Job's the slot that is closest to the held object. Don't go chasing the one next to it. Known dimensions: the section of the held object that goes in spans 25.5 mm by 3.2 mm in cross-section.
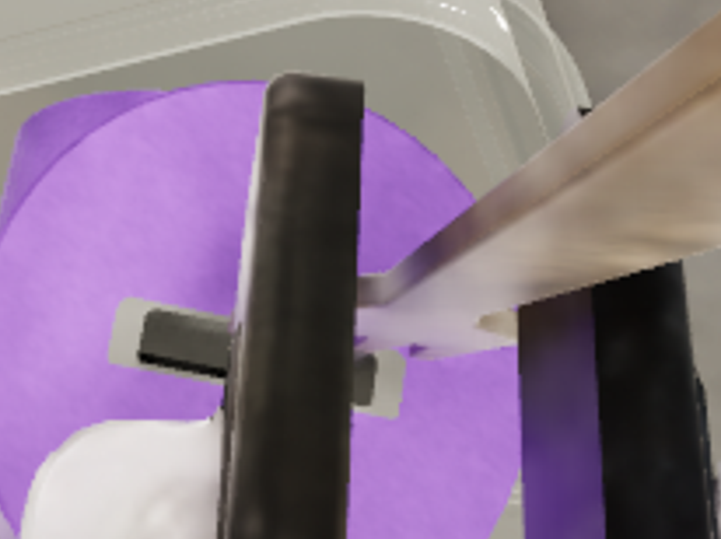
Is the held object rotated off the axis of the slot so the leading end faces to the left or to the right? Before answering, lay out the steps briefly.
Leading end at (332, 334)
50 mm back along its center line: (404, 302)
If it were straight, that would be at (450, 265)
The difference has a component of 46.4 px to the left
At about 10.62 px/mm, that's 46.4 / 10.62 = 4.4 mm
Its rear end leans asin(4.4 / 50) = 5° that way, so its leading end points to the right
Final answer: right
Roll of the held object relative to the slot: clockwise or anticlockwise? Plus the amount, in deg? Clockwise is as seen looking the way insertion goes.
anticlockwise, 3°
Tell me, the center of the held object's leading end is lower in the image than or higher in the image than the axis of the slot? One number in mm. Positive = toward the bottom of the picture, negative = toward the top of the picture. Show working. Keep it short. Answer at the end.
Leading end at (332, 334), slot at (259, 357)
Gap along the axis ≈ 4.6 mm
Pushed straight in, it lands at (323, 339)
Its miss has a component of 19.3 px toward the top of the picture
Scale that way ≈ 8.5 px/mm
Offset = 19.3 / 8.5 = 2.3 mm
Final answer: -2.3
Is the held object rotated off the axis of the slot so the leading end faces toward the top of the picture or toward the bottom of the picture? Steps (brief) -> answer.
Leading end at (332, 334)
50 mm back along its center line: (404, 302)
If it were straight, that would be at (450, 265)
The difference has a component of 38.0 px toward the bottom of the picture
At about 11.07 px/mm, that's 38.0 / 11.07 = 3.4 mm
Its rear end leans asin(3.4 / 50) = 4° that way, so its leading end points toward the top of the picture
Final answer: up
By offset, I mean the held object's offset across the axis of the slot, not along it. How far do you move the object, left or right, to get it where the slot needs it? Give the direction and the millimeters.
7.9 mm left
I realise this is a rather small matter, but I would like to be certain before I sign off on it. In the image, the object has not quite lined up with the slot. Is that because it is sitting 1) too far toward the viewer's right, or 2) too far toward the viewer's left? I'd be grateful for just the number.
1
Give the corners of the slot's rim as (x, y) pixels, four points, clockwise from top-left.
(146, 306), (379, 353), (371, 408), (135, 361)
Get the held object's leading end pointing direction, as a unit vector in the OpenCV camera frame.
[-0.10, 0.28, 0.96]
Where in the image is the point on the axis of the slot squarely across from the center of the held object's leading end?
(266, 352)
